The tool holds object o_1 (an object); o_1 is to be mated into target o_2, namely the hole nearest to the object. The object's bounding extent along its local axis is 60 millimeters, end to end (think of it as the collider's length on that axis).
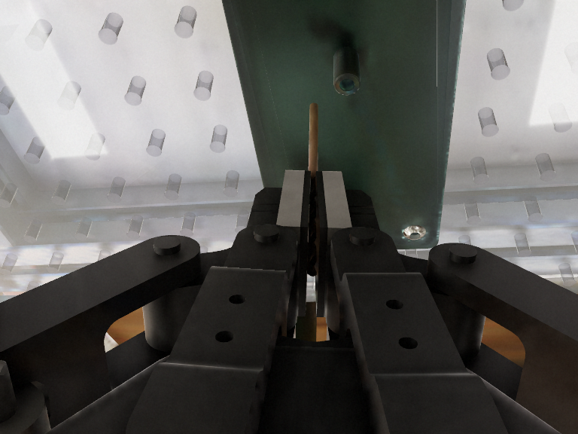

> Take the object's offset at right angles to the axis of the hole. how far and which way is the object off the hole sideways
9.8 mm left
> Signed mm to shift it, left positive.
-9.8 mm
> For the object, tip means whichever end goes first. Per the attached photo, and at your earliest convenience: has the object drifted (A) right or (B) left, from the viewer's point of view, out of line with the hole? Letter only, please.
B
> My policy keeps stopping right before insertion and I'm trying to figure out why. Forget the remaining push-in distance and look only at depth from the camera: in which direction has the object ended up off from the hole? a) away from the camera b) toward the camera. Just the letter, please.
a
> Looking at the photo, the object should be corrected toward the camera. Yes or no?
Yes
